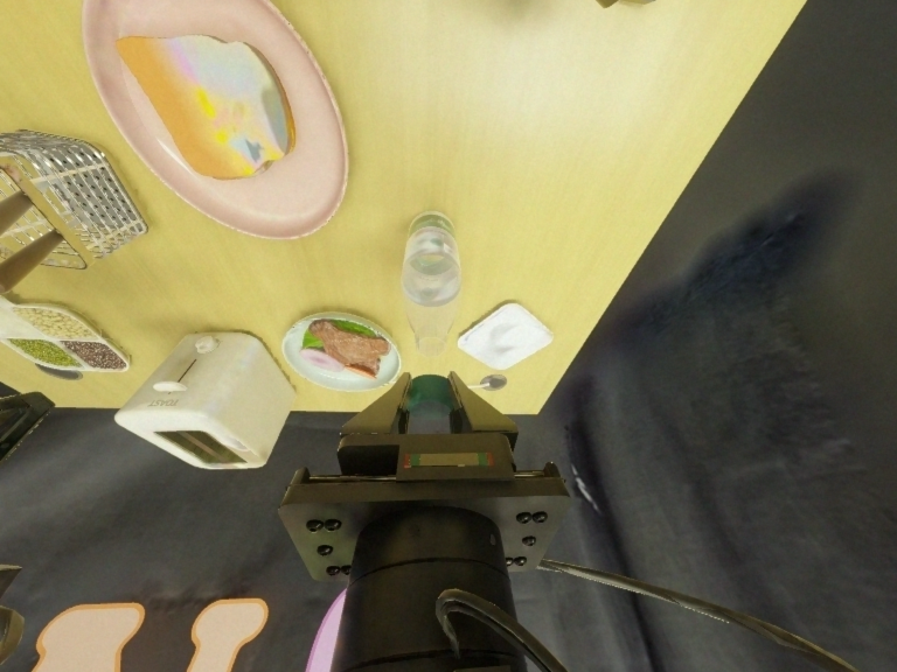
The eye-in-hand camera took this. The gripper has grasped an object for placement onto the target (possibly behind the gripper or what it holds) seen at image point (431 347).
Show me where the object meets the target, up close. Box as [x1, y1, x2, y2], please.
[360, 320, 480, 440]
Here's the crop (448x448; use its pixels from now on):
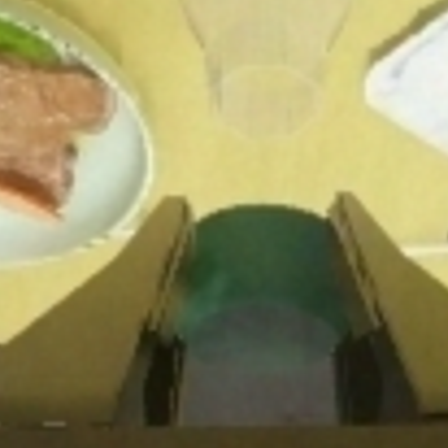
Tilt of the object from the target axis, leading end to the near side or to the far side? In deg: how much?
4° to the near side
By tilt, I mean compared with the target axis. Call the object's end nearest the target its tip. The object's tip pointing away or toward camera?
toward
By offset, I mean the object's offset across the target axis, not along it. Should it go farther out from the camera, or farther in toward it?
Farther in toward the camera, 5 mm.
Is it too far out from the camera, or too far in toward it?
Too far out from the camera, 5 mm.
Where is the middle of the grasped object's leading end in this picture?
(263, 249)
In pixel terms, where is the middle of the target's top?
(266, 104)
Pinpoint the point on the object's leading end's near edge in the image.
(264, 202)
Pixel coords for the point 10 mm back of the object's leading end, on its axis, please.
(262, 297)
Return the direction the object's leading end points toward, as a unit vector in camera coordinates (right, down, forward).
[-0.02, -0.75, 0.66]
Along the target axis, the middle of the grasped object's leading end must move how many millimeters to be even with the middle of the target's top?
32 mm
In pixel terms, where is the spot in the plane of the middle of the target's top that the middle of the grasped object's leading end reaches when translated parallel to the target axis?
(265, 121)
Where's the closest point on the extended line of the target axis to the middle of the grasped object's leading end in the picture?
(265, 232)
